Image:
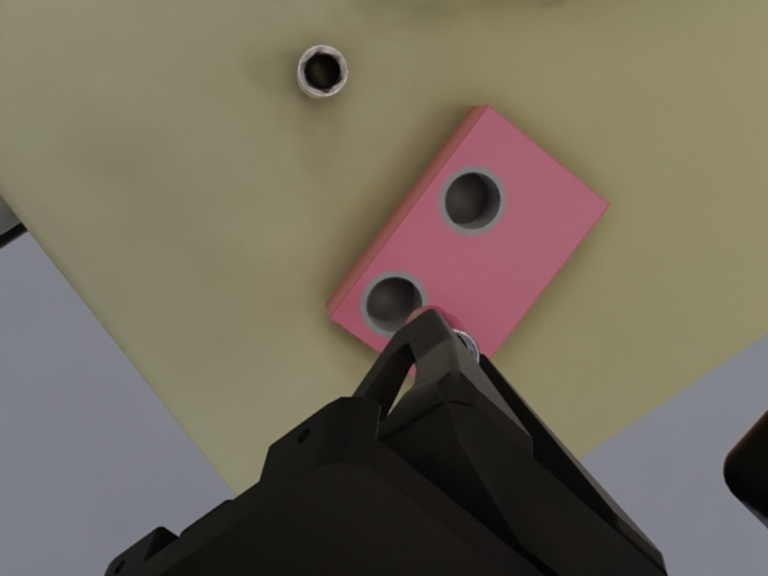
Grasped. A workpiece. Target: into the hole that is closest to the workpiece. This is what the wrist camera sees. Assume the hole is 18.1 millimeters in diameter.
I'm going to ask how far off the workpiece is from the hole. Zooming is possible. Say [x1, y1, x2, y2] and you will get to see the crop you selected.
[360, 200, 540, 380]
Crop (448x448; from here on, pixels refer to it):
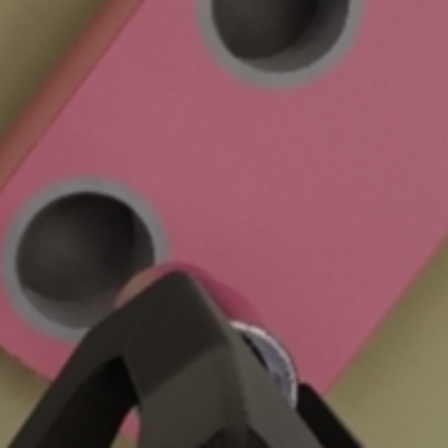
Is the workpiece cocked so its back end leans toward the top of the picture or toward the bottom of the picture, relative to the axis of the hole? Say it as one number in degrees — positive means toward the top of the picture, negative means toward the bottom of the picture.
-5
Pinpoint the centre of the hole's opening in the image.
(85, 260)
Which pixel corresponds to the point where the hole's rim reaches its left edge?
(15, 262)
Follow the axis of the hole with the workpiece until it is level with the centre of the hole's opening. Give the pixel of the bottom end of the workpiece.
(134, 271)
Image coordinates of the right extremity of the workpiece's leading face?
(230, 316)
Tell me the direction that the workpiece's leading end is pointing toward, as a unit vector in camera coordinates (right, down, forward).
[-0.15, -0.29, 0.95]
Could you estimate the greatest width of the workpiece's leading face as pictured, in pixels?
122
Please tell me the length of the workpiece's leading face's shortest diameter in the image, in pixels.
112
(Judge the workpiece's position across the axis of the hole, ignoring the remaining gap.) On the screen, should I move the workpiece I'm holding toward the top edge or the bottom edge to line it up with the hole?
top
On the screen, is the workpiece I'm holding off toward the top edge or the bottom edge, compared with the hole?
bottom
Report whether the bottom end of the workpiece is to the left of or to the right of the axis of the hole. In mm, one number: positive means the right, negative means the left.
6
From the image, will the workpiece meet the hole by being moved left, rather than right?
Yes
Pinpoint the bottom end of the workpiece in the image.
(170, 319)
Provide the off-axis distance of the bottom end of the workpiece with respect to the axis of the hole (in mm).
7
